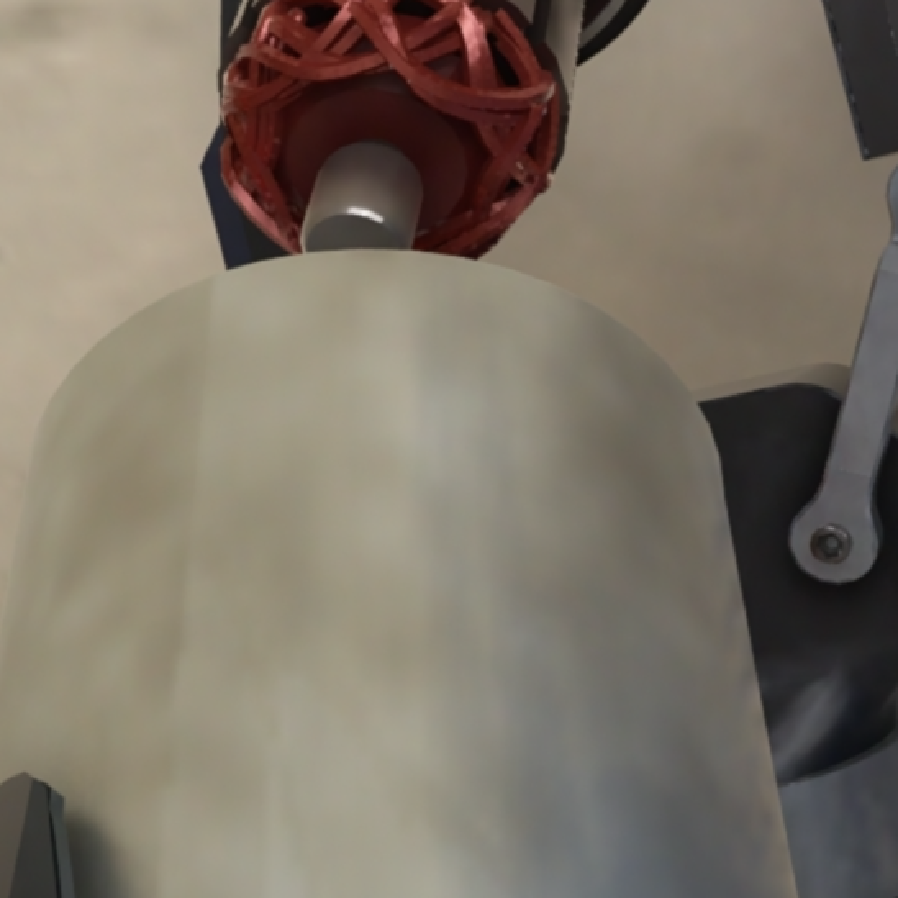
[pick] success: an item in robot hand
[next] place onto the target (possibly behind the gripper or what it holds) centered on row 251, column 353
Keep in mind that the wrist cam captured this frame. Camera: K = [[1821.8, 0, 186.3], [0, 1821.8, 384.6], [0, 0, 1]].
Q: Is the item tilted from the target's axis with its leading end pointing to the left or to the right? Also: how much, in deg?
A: 8.7 degrees left
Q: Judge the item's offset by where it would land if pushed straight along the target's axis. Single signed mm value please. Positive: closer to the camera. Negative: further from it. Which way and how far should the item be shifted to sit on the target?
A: -4.7
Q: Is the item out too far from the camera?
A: No
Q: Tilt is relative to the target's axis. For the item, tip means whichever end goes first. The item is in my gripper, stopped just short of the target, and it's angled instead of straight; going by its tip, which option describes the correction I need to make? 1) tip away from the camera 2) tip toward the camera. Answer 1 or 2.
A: 2
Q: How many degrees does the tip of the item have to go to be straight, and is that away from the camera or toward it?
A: 1.6°, toward the camera
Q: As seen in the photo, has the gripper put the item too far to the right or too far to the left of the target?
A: It has put it too far to the right.
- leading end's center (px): [367, 513]
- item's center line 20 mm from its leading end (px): [366, 701]
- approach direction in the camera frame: [0.23, -0.68, 0.70]
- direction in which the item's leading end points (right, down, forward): [0.07, -0.69, 0.72]
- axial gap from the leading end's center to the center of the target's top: 39.2 mm
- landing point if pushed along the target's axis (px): [428, 231]
